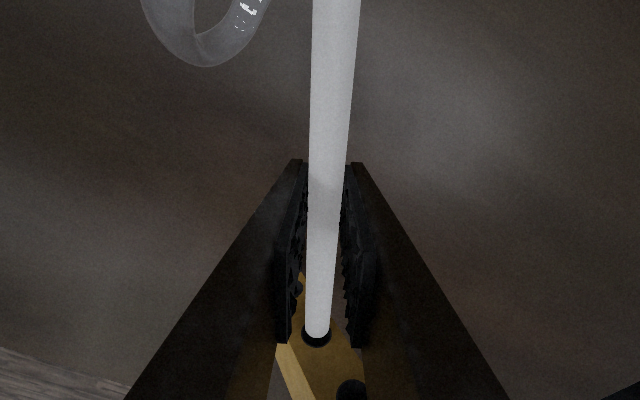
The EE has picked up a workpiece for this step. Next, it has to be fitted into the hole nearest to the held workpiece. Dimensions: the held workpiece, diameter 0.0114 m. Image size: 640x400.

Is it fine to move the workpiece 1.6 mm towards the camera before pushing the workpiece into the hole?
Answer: No. Swing the workpiece's rear end 3.8° away from the camera, pivoting on its leading end. Then make that move, and push it straight in.
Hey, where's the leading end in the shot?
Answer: [316, 327]
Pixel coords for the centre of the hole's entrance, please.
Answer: [316, 333]
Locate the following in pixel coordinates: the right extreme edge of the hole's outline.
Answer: [330, 334]
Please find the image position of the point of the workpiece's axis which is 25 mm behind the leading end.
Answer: [319, 291]
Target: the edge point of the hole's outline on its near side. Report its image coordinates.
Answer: [315, 346]
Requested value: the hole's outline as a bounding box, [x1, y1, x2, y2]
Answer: [302, 320, 330, 346]
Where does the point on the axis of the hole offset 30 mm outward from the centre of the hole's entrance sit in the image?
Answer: [319, 285]
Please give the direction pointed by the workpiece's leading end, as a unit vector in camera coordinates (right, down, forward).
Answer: [-0.04, 0.86, 0.52]
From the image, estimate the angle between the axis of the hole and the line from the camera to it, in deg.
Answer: 35.6
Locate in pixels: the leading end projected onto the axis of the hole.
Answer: [316, 330]
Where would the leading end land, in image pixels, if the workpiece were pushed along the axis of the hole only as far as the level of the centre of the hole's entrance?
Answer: [316, 329]
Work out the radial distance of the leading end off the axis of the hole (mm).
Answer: 1.6
